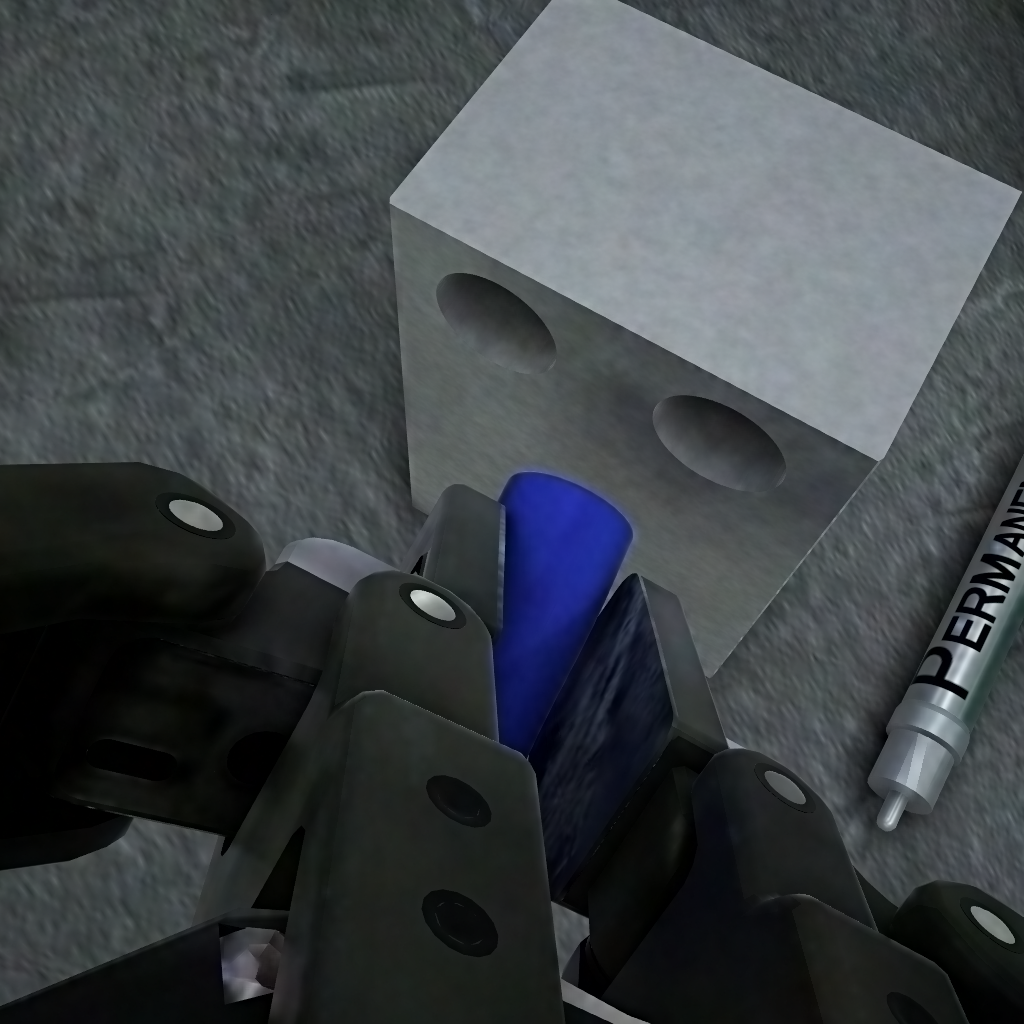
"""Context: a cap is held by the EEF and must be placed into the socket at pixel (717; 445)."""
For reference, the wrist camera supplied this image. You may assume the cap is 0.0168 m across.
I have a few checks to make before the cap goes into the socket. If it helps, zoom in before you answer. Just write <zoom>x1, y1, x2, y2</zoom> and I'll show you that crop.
<zoom>310, 240, 890, 820</zoom>
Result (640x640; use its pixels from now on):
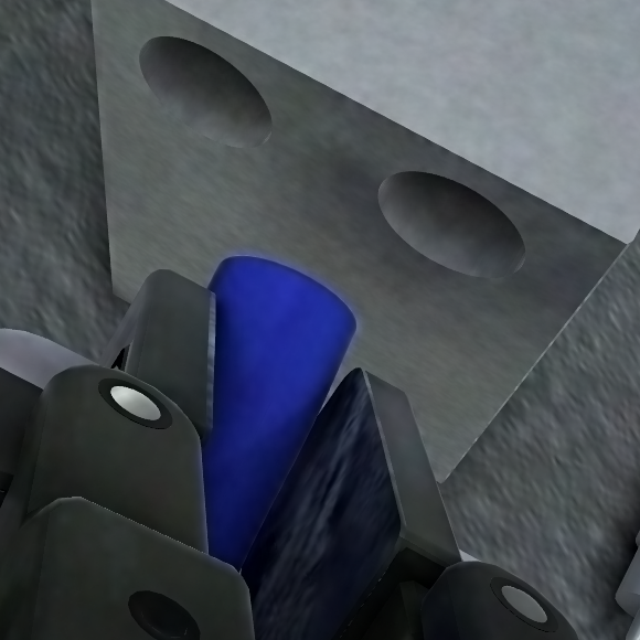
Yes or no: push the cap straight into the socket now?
No. Tilt the cap's back end 6° left and 4° towards the camera, pivoting on its leading end. Shift the cap 11.2 mm right and 2.6 mm towards the camera. Then guide it straight in.
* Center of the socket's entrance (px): (449,226)
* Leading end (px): (289,293)
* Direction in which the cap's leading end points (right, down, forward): [0.43, -0.85, 0.30]
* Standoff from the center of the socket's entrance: 16.0 mm
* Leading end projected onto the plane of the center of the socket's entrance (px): (358,185)
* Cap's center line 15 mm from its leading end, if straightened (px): (218,403)
